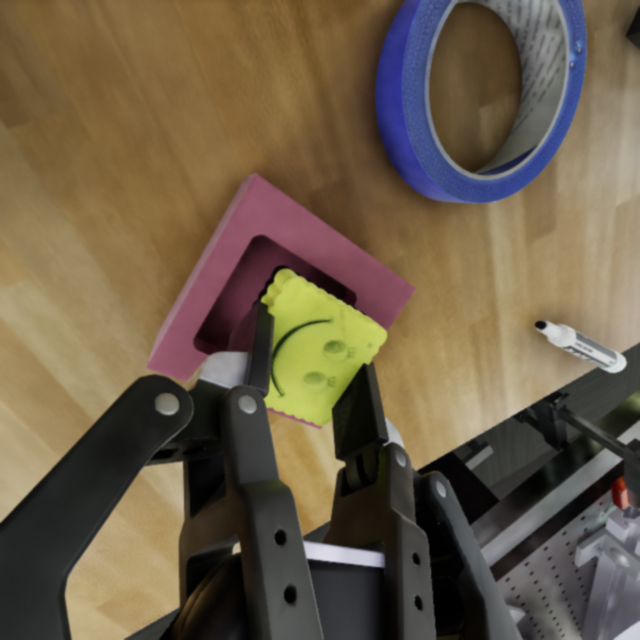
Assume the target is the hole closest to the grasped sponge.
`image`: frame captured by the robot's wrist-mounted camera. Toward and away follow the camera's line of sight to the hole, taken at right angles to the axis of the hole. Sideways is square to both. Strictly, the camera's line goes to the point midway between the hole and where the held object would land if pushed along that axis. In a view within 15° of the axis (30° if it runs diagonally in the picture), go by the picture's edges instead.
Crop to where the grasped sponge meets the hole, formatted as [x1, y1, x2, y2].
[130, 100, 490, 460]
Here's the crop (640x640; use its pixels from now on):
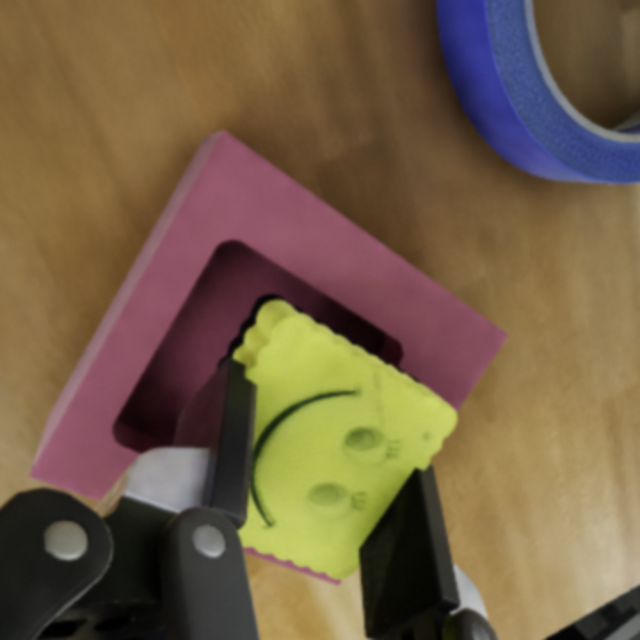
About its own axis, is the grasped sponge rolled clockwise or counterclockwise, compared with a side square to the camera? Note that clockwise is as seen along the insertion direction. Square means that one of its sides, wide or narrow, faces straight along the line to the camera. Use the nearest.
counterclockwise
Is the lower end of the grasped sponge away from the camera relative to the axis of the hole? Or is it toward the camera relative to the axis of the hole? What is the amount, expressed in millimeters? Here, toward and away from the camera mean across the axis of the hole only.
away, 9.8 mm
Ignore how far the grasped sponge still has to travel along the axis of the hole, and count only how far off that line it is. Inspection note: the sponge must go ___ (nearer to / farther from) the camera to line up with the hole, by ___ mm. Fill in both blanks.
Nearer to, 9.8 mm
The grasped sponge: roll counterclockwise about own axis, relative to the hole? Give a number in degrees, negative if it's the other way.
0
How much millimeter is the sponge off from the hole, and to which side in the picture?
2.3 mm to the right
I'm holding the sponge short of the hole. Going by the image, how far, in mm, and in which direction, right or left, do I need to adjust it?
2.3 mm, left
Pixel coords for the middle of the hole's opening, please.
(266, 390)
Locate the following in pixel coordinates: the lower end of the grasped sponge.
(296, 423)
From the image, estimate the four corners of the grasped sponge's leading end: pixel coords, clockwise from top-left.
(263, 285), (424, 382), (322, 534), (153, 468)
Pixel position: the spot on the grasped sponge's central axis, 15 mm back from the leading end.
(312, 450)
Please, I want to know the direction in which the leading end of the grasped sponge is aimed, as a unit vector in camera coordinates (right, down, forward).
[-0.32, -0.36, 0.88]
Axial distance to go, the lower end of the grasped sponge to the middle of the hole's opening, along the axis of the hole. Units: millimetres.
4.5 mm
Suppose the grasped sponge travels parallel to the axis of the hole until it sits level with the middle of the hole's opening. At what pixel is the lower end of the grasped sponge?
(291, 416)
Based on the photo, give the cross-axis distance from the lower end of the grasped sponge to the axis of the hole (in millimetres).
10.1 mm
